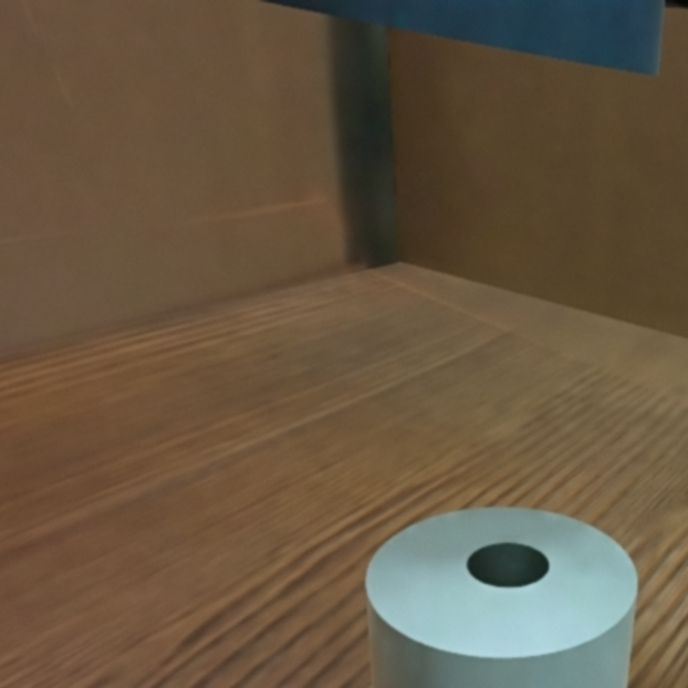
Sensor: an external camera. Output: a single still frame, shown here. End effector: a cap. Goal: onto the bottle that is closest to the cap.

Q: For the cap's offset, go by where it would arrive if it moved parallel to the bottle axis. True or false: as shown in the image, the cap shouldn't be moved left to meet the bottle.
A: True
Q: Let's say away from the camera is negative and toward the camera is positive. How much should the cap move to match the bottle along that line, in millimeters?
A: +4.5 mm
